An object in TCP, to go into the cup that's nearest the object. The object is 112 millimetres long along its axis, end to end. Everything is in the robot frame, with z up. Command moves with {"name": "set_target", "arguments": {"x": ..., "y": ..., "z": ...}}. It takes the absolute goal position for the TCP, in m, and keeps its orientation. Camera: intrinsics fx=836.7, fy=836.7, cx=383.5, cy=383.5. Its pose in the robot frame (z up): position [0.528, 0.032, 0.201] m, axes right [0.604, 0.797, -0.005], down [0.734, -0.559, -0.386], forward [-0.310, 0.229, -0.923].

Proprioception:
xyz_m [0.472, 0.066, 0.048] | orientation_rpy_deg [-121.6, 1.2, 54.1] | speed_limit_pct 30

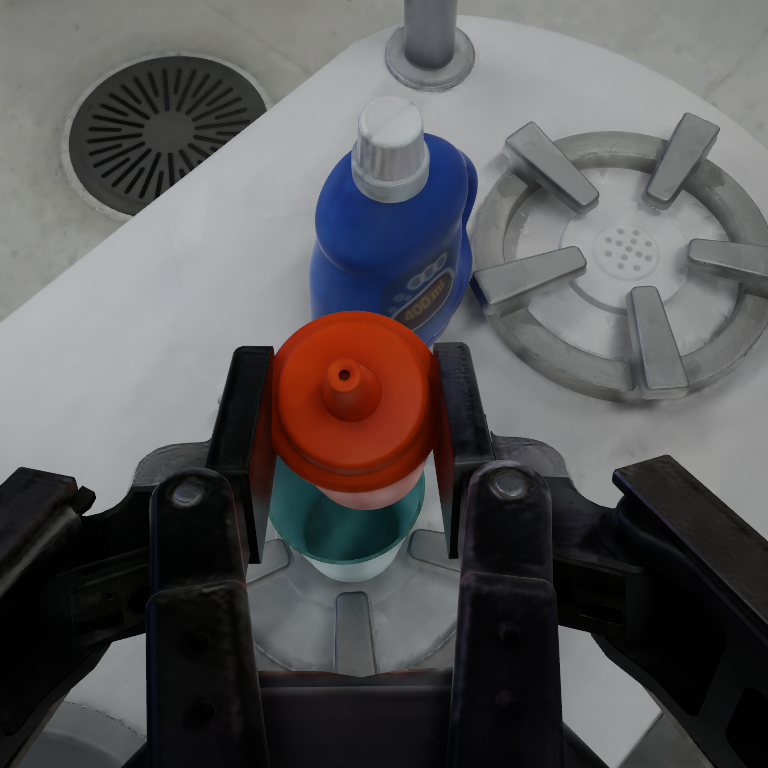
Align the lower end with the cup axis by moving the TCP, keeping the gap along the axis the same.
{"name": "set_target", "arguments": {"x": 0.473, "y": 0.057, "z": 0.048}}
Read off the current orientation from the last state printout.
[-121.6, 1.2, 54.1]
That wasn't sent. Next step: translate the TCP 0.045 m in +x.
{"name": "set_target", "arguments": {"x": 0.517, "y": 0.066, "z": 0.048}}
